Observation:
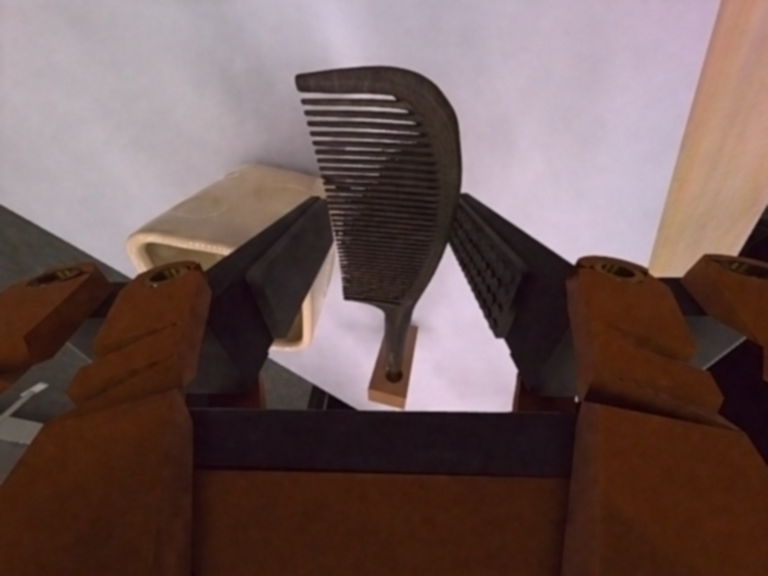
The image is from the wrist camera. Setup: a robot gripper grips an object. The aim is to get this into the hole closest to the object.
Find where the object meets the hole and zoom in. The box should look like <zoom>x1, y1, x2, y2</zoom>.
<zoom>340, 310, 440, 410</zoom>
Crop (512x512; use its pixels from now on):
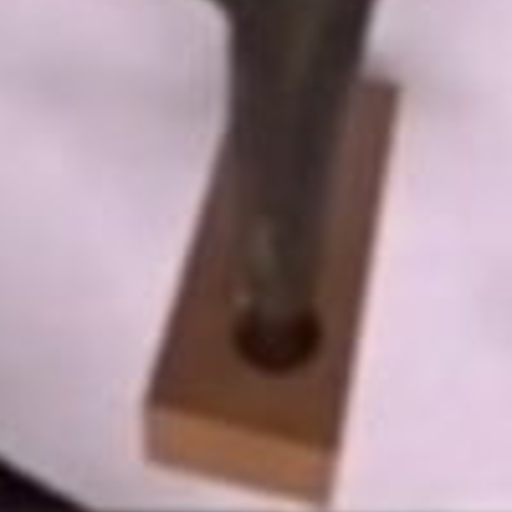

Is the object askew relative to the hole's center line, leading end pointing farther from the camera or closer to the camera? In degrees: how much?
Farther, 7°

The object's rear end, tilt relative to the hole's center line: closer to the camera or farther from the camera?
Closer

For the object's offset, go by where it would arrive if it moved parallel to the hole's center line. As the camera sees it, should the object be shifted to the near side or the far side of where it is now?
the far side

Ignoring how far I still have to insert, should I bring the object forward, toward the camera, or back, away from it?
I should bring it back.
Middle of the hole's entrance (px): (276,329)
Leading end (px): (271,280)
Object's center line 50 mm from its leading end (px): (284,165)
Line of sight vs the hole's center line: 26°
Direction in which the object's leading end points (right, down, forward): [-0.01, 0.64, 0.77]
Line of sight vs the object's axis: 21°
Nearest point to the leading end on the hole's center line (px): (281,268)
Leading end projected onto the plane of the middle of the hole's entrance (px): (267,341)
